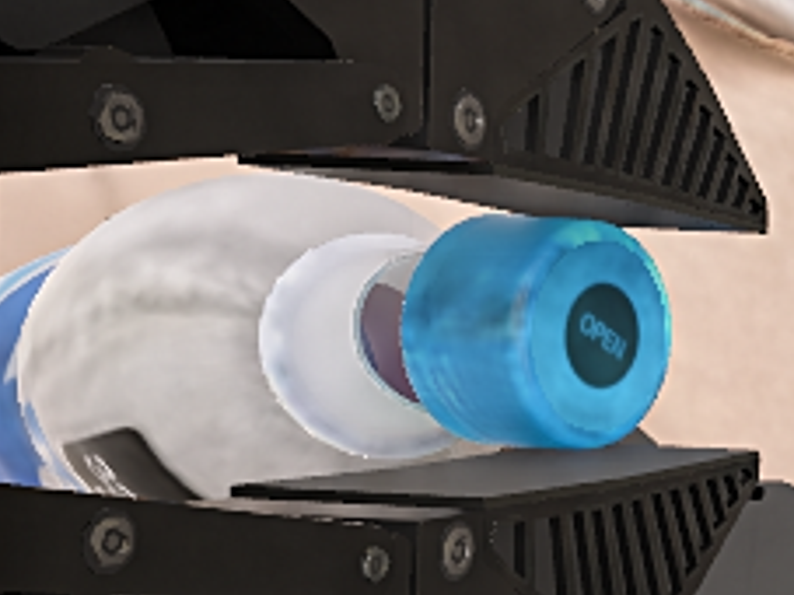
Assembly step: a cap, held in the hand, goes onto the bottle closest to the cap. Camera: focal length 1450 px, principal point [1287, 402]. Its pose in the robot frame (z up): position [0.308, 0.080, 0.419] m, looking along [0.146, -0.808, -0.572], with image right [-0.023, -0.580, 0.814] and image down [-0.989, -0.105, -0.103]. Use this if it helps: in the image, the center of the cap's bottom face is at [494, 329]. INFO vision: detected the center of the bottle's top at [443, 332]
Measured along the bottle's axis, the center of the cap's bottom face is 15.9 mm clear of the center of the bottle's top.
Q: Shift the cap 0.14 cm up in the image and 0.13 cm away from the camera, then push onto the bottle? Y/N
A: No. Tilt the cap's rear end 15° up in the image and 18° toward the camera, pivoting on its leading end. Then make that move, and guide it straight on.
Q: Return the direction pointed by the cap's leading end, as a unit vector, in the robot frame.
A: [0.12, 0.38, -0.92]
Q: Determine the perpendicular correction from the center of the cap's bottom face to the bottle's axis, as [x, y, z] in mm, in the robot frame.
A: [1.8, -0.6, 0.0]
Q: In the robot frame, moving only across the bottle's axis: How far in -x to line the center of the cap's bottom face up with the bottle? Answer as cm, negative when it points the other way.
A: -0.18
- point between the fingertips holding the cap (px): [667, 337]
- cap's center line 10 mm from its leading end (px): [558, 333]
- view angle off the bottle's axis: 26°
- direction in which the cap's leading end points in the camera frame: [-0.97, -0.06, 0.24]
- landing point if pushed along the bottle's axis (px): [438, 344]
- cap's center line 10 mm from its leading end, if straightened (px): [533, 319]
